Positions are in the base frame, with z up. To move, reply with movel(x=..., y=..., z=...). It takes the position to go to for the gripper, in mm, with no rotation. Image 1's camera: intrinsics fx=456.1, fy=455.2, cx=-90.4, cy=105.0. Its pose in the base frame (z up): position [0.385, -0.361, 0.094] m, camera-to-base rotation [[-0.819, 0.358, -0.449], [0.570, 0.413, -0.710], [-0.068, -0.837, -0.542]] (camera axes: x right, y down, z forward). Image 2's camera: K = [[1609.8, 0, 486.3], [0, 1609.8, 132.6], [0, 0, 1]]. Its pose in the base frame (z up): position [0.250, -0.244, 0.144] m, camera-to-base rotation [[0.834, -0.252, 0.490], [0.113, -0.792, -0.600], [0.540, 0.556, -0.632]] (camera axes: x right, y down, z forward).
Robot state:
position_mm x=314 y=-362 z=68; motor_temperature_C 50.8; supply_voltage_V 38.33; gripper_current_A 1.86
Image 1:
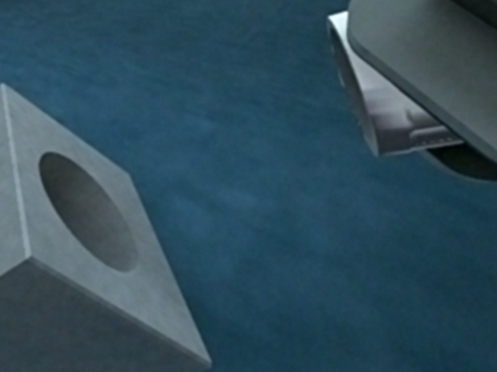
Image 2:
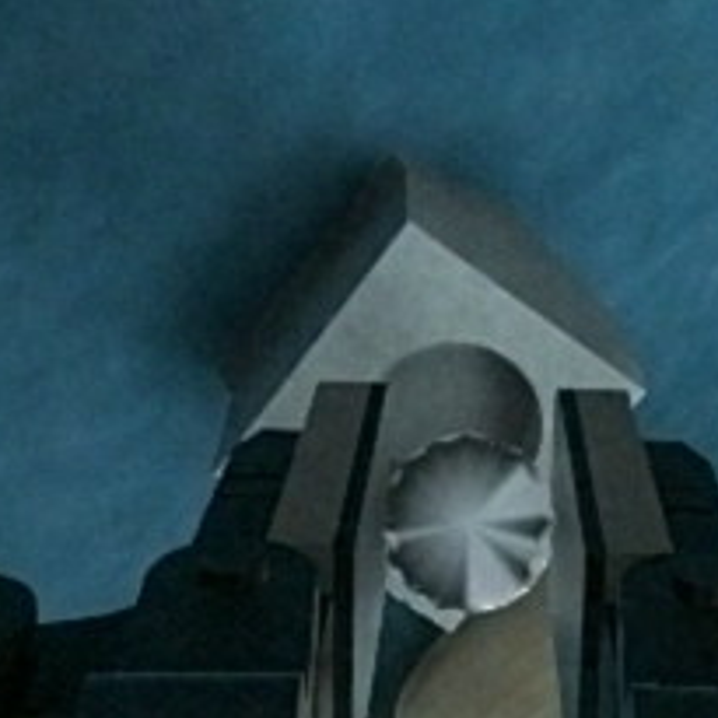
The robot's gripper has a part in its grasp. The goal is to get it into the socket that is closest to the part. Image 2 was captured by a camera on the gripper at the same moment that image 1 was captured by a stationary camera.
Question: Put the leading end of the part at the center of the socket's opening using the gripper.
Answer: movel(x=330, y=-382, z=42)
